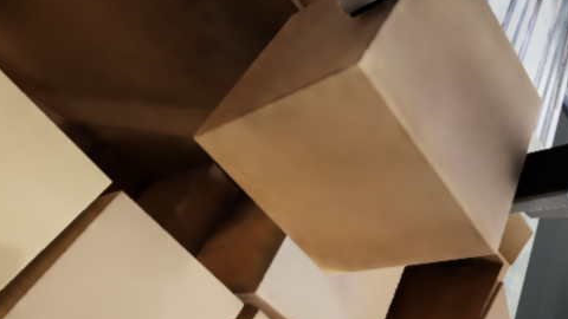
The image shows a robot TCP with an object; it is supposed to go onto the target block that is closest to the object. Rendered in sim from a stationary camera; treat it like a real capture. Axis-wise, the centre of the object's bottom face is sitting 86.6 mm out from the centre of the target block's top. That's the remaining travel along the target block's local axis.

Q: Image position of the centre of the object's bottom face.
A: (308, 143)
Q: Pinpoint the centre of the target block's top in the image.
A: (193, 222)
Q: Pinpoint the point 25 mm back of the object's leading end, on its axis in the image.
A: (369, 125)
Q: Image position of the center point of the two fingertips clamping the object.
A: (418, 103)
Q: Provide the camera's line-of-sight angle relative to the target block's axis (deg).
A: 31
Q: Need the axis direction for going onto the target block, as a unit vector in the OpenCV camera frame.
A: [-0.73, 0.15, 0.66]
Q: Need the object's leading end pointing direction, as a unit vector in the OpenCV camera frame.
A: [-0.74, 0.15, 0.66]
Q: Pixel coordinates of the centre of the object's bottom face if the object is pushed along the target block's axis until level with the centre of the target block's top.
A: (165, 186)
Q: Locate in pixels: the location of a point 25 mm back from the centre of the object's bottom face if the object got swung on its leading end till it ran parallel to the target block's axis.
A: (368, 125)
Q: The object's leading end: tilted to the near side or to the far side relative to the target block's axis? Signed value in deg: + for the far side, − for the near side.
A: 0
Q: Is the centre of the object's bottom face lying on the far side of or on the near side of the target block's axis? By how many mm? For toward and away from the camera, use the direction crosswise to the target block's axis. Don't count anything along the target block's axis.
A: 8 mm to the near side
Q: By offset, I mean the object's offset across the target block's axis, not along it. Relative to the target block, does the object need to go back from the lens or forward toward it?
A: Back from the lens, 8 mm.
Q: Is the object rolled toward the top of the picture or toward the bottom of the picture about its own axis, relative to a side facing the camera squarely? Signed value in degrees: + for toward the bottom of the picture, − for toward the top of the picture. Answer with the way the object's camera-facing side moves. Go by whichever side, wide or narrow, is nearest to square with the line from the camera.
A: +30
